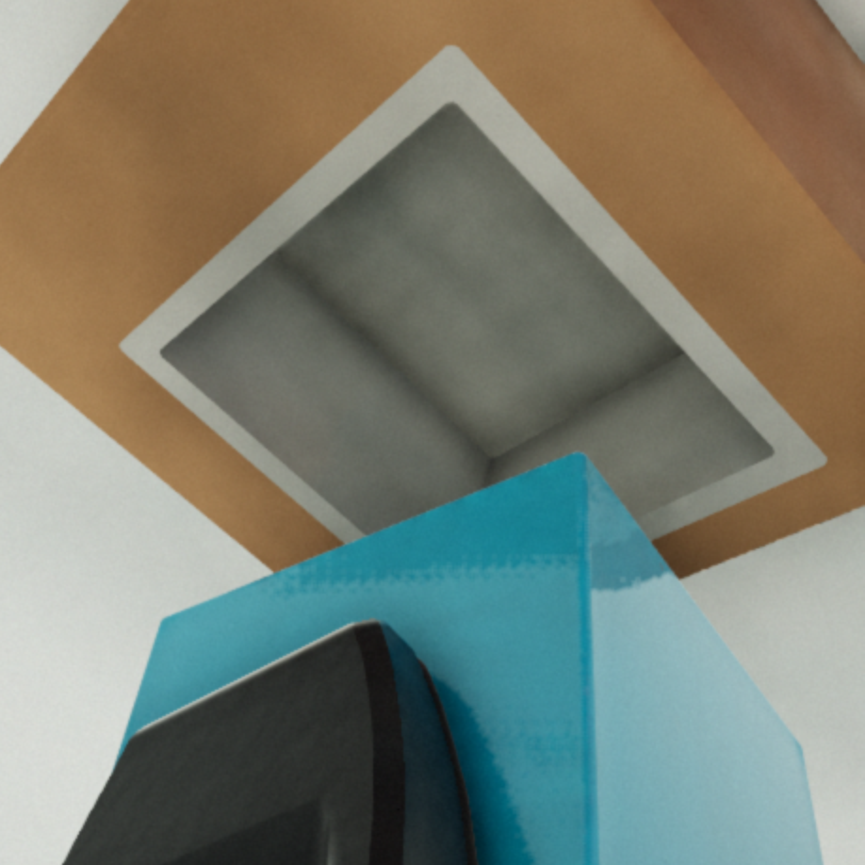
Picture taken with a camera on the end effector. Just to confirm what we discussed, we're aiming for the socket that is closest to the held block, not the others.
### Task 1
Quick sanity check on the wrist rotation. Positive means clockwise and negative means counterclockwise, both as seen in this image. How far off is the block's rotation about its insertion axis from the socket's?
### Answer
11.8°

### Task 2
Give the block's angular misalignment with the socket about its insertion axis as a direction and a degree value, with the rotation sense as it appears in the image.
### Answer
clockwise 11.8 deg

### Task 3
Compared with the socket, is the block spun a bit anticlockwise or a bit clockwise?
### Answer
clockwise

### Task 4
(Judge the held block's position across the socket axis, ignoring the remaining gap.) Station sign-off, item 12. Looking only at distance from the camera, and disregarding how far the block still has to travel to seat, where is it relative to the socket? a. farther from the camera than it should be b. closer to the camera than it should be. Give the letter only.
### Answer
a

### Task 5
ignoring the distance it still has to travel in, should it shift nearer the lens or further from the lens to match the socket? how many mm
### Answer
nearer the lens, 11 mm

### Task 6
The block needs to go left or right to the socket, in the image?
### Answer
Left

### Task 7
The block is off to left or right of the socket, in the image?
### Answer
Right

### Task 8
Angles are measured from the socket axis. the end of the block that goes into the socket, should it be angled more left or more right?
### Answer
right

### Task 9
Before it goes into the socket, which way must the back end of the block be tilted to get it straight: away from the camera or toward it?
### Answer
The back end must be tilted 1.9° away from the camera.

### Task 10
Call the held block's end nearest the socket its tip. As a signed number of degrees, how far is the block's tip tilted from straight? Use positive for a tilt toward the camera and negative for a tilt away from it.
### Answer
-1.9°
